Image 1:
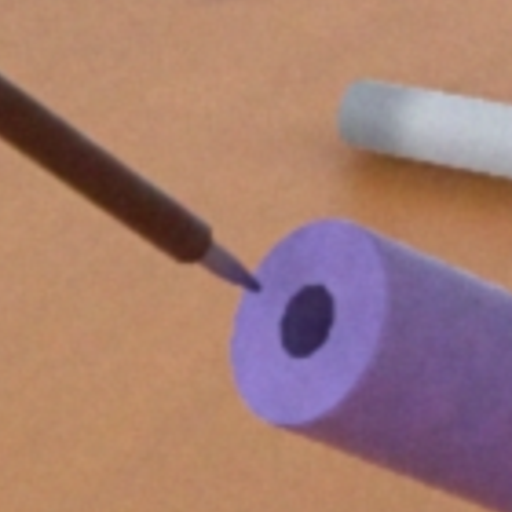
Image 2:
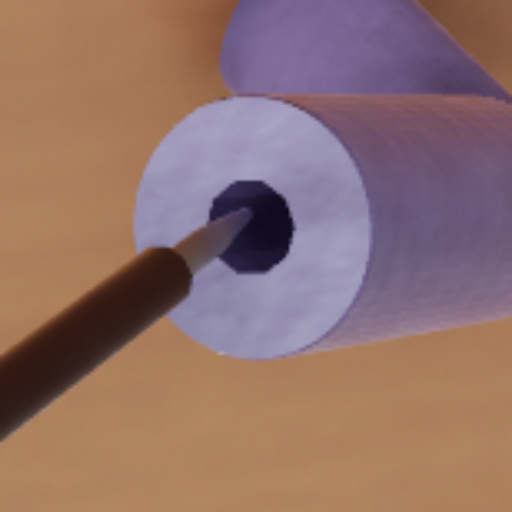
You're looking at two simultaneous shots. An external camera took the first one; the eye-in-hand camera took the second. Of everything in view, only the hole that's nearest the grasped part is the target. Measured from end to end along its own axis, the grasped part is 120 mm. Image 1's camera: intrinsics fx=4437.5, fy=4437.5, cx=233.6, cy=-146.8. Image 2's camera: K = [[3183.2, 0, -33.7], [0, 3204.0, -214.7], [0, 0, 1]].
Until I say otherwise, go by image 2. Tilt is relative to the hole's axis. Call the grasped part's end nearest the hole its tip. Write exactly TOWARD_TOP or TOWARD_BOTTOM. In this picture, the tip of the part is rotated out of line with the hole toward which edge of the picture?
TOWARD_TOP

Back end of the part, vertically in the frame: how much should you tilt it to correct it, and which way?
17.0°, up

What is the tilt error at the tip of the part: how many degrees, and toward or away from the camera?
5.2° toward the camera

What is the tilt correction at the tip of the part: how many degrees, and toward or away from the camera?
5.2° away from the camera

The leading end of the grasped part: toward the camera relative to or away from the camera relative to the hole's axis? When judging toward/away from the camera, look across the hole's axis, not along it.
Toward

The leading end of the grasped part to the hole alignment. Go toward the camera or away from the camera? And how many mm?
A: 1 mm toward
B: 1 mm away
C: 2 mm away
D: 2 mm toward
C
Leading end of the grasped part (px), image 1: [260, 290]
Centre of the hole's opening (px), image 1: [307, 321]
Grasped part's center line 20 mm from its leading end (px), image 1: [141, 206]
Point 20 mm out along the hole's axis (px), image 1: [125, 245]
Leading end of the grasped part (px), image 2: [250, 210]
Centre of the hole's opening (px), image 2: [250, 227]
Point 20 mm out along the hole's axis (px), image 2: [115, 238]
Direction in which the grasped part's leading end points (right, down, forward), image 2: [0.51, -0.22, 0.83]
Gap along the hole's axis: 4 mm
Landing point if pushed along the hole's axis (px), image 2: [274, 209]
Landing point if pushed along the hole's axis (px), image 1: [295, 305]

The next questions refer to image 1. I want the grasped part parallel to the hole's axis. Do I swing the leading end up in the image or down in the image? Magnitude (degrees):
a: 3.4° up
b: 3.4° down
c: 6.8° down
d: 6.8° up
d

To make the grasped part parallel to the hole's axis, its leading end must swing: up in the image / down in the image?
Up
